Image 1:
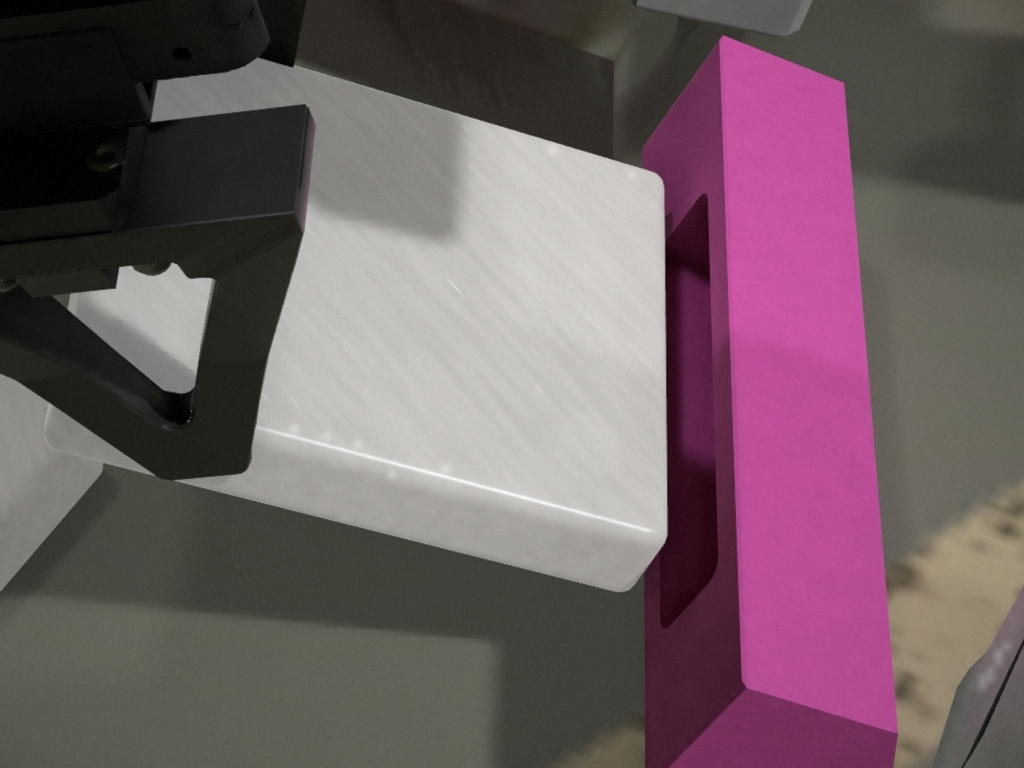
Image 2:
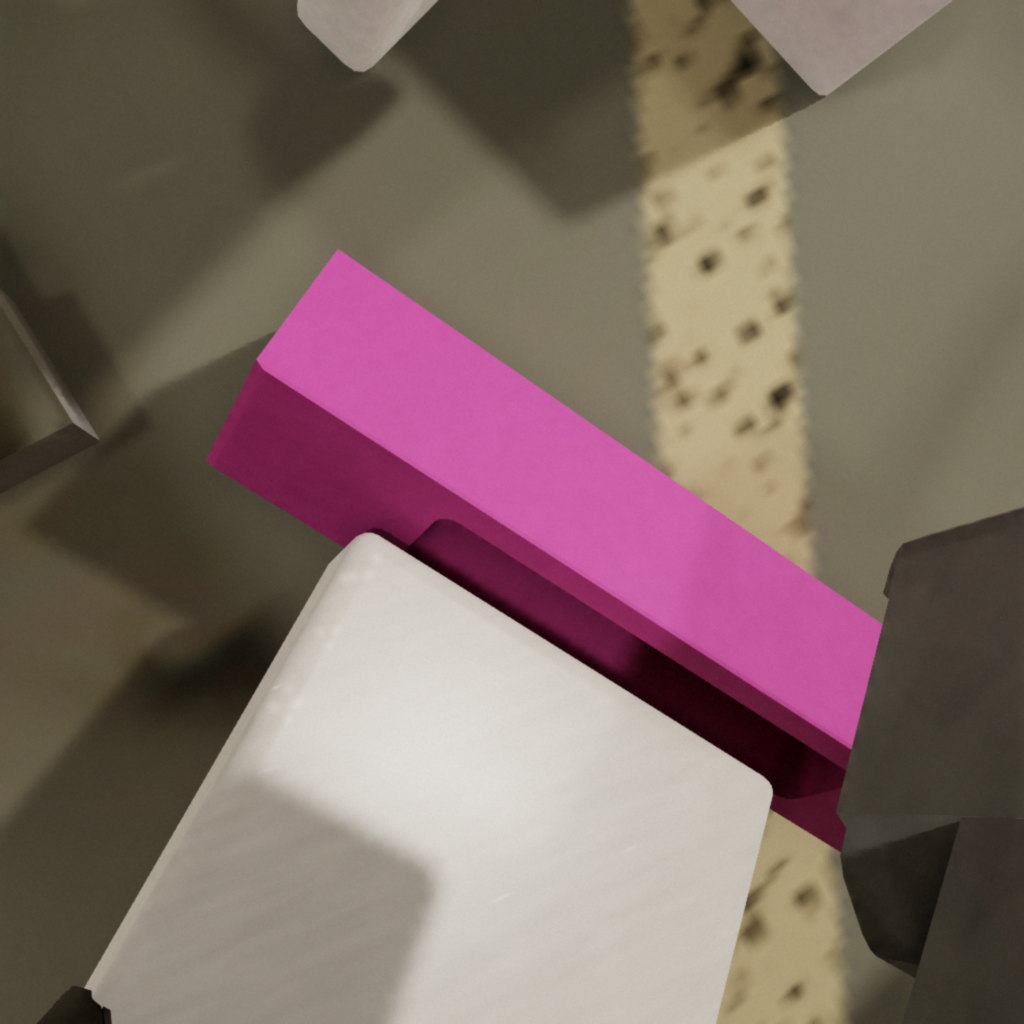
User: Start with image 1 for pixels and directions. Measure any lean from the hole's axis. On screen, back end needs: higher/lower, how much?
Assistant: Higher, 3°
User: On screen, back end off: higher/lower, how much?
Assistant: Lower, 3°
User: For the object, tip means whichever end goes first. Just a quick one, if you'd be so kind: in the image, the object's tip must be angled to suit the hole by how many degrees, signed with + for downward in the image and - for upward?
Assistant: +3°
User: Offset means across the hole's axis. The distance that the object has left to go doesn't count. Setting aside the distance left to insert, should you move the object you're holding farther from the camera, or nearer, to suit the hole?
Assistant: Nearer
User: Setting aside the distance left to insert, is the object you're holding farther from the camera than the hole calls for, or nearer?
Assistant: Farther
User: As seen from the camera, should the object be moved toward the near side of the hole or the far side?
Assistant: near
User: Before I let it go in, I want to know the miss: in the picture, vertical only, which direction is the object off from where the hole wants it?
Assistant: Up
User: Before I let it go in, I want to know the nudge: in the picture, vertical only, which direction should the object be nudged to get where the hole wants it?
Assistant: Down
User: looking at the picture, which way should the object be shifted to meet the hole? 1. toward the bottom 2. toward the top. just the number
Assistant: 1
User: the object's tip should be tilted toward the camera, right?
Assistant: no
